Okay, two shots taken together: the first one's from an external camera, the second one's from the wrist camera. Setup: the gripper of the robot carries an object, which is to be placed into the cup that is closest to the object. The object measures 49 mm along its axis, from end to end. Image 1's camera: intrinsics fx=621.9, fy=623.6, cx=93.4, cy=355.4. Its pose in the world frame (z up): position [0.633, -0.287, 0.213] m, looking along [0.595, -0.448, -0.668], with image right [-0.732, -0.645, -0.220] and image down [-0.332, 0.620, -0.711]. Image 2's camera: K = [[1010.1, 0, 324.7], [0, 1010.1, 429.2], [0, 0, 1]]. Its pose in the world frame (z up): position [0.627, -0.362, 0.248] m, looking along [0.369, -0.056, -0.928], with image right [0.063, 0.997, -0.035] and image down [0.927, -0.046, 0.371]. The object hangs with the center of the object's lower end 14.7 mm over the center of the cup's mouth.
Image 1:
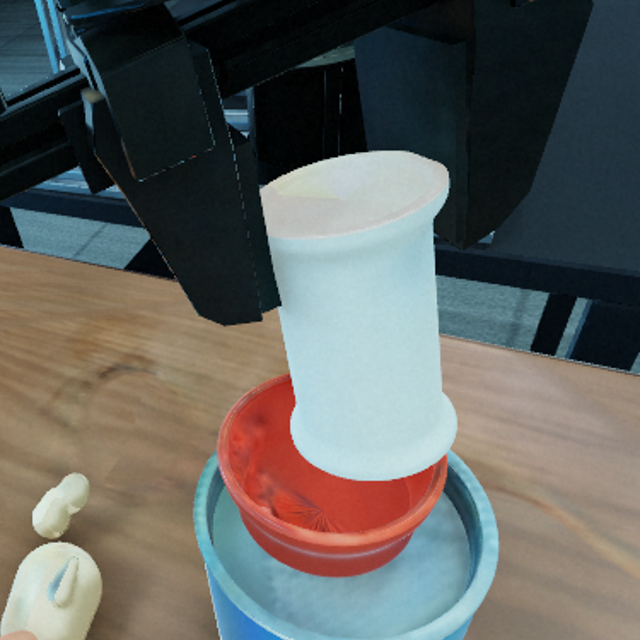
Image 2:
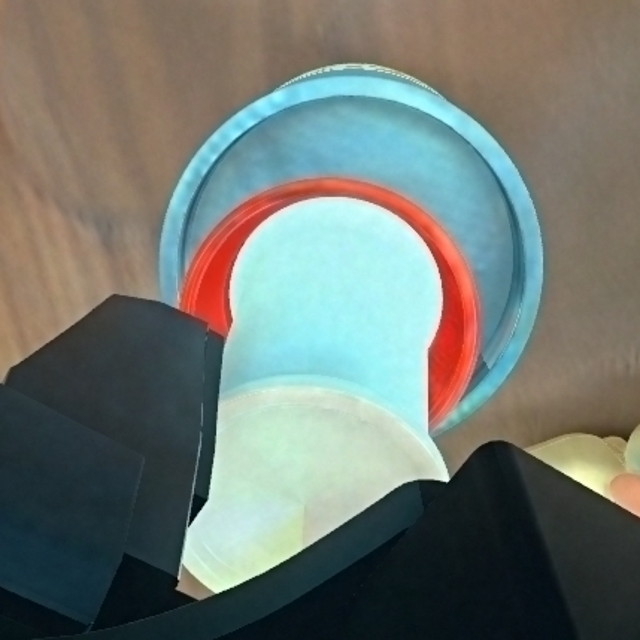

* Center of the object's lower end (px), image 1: (369, 426)
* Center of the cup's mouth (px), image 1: (325, 444)
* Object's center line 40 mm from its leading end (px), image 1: (346, 243)
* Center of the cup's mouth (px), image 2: (328, 334)
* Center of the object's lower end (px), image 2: (336, 296)
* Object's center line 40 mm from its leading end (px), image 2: (311, 461)
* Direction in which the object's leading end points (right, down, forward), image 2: [0.07, -0.55, 0.83]
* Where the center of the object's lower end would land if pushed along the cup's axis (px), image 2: (338, 272)
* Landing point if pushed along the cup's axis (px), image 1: (364, 470)
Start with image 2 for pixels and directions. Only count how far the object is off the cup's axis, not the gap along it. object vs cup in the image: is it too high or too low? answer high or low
high
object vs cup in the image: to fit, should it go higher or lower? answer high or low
low
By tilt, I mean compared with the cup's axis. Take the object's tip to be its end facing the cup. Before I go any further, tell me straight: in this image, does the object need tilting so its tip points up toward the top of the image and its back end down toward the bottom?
No
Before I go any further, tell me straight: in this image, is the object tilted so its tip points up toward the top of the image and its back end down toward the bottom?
Yes
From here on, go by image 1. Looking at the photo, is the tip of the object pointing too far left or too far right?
It's pointing too far right.
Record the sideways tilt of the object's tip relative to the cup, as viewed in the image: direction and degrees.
Right, 9°
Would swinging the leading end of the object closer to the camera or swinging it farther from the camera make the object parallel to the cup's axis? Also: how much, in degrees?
Farther, 7 degrees
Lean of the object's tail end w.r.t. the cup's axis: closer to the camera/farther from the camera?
Farther
